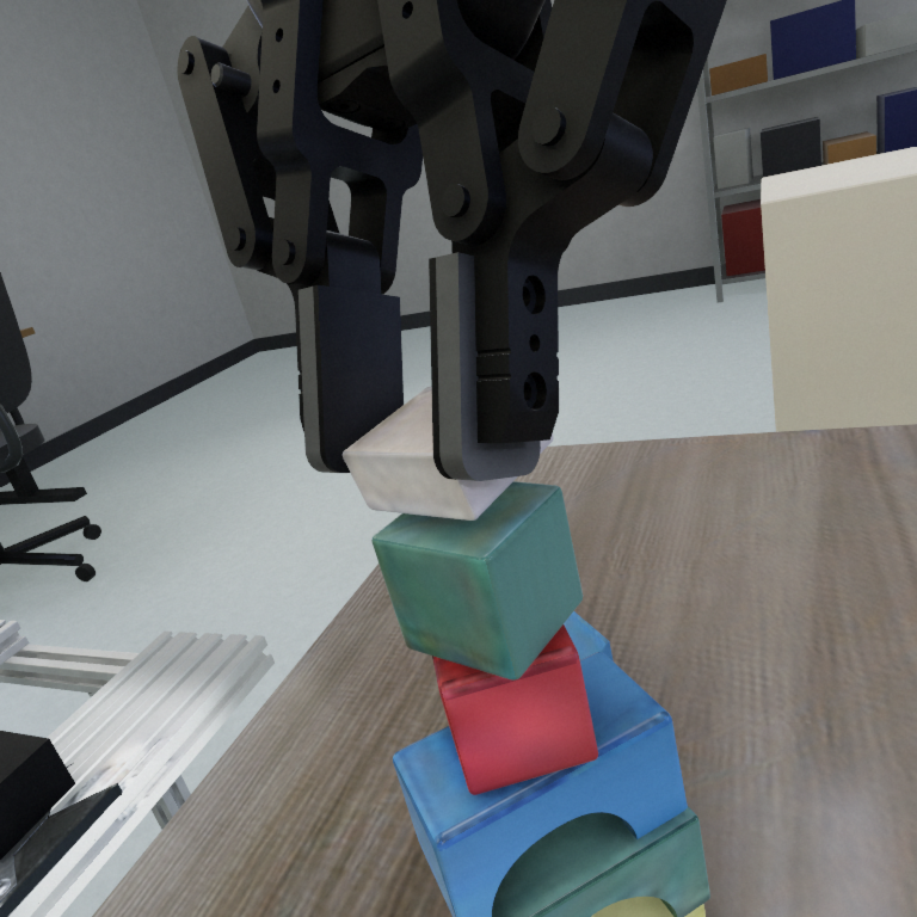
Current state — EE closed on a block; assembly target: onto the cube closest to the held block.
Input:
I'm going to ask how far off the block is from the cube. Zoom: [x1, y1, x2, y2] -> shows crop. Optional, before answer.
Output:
[280, 300, 680, 700]
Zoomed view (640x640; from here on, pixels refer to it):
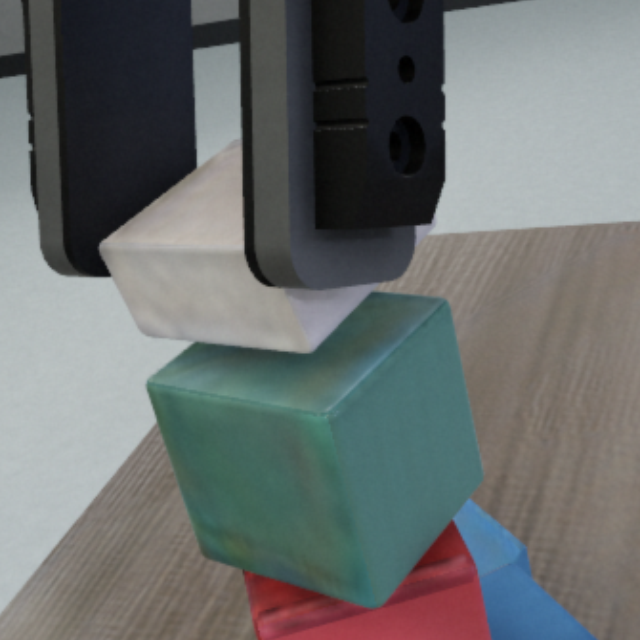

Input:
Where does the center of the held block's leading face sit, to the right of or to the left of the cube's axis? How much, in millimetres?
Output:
right, 1 mm

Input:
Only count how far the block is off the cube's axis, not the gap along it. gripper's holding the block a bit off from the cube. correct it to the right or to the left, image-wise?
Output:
to the left

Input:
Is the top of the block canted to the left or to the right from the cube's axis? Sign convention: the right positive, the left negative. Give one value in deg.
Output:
-8

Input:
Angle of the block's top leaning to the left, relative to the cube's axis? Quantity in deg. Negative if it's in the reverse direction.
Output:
8

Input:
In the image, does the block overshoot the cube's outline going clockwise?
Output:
Yes.

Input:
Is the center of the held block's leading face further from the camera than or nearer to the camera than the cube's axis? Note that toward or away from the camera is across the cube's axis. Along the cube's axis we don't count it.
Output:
further

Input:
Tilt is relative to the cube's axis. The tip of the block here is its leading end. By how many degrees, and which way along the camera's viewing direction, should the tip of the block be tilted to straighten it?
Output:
2° toward the camera

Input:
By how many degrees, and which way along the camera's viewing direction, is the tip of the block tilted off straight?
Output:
2° away from the camera
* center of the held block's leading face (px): (289,283)
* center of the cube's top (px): (296,336)
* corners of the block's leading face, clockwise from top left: (140,338), (268,225), (442,226), (316,358)
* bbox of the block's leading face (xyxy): [140, 225, 442, 358]
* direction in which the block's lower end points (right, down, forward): [0.35, 0.84, 0.41]
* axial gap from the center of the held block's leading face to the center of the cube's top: 5 mm
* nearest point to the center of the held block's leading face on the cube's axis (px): (287,301)
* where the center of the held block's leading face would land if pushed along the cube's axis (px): (298,317)
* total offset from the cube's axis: 6 mm
